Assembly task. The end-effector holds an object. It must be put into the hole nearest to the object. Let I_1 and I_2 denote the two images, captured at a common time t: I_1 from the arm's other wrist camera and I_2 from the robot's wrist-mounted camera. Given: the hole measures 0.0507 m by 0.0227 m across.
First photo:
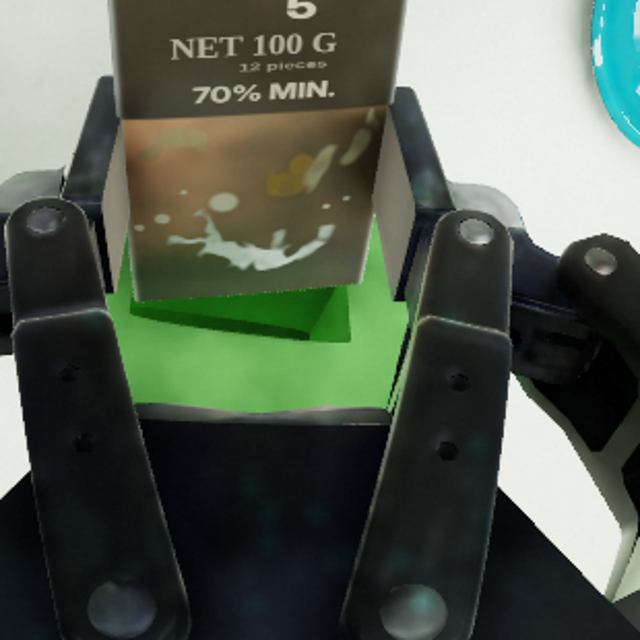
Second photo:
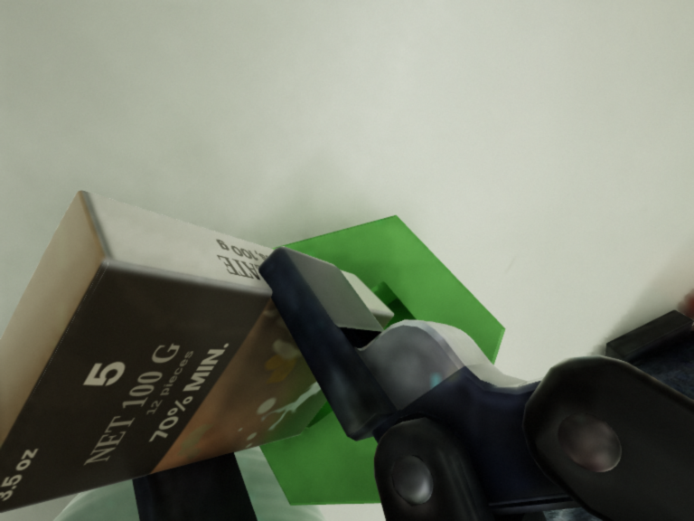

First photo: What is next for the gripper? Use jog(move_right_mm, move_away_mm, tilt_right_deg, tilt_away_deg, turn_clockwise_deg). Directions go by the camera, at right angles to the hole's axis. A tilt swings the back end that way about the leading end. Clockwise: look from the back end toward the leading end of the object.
jog(2.4, -1.1, 13, -5, 8)
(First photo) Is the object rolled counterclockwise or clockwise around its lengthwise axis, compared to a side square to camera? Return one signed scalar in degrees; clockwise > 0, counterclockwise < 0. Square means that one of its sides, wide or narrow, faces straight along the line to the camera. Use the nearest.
-9.4
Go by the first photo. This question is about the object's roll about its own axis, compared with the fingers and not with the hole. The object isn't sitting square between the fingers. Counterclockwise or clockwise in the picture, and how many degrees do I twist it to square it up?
Clockwise, 8.0°
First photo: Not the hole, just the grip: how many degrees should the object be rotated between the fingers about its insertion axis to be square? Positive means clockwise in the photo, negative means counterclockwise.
8.0°
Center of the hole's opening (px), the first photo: (243, 291)
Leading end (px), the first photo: (244, 262)
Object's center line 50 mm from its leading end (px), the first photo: (251, 64)
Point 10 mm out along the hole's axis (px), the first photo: (254, 267)
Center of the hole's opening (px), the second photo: (344, 353)
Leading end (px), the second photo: (326, 353)
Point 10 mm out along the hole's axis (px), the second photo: (333, 354)
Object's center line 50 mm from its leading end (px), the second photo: (172, 352)
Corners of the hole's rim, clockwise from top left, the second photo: (272, 373), (381, 277), (426, 331), (307, 432)
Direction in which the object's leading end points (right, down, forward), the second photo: [0.57, 0.20, 0.79]
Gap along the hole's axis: 8.9 mm
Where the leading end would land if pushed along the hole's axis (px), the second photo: (337, 353)
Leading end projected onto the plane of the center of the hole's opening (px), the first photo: (235, 284)
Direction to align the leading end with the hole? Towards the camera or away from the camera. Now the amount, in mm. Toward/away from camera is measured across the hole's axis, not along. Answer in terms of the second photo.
Towards, 2.6 mm
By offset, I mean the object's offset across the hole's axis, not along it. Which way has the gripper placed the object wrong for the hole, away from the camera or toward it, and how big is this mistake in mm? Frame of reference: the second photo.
Away from the camera, 2.6 mm.
